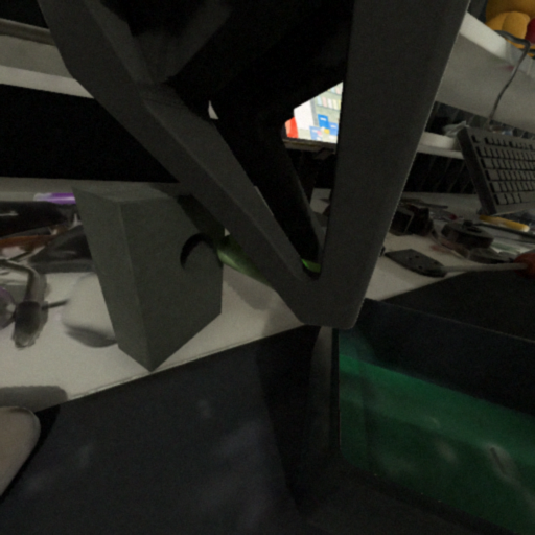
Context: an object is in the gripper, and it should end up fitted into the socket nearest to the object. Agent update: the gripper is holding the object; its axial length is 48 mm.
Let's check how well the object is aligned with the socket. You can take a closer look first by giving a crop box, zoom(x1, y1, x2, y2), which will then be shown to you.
zoom(170, 180, 290, 300)
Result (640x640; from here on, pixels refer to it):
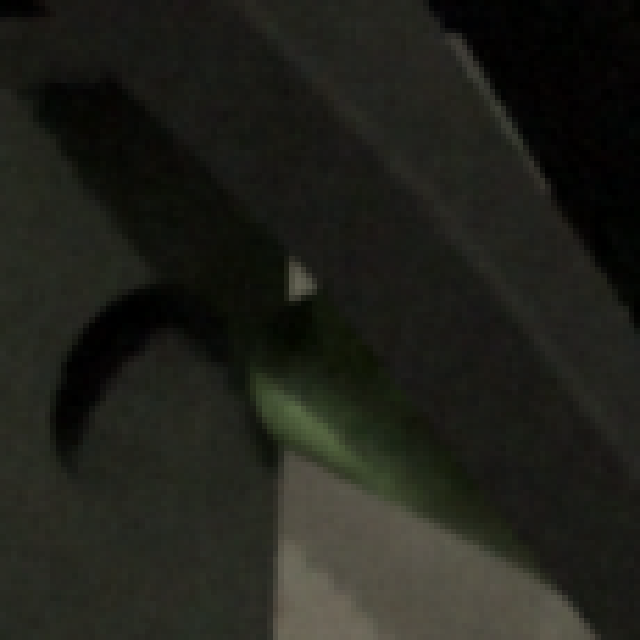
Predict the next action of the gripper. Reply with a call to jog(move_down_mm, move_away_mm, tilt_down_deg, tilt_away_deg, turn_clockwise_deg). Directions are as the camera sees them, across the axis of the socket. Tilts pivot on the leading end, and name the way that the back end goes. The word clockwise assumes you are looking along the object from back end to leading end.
jog(6.5, -9.4, -4, 14, 0)
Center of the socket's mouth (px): [148, 390]
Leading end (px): [306, 356]
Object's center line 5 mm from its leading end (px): [349, 376]
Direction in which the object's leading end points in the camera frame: [-0.75, -0.35, 0.56]
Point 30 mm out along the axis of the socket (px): [519, 539]
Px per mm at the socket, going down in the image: 14.1
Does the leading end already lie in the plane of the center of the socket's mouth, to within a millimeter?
No
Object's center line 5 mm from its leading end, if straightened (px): [359, 376]
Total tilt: 14 deg
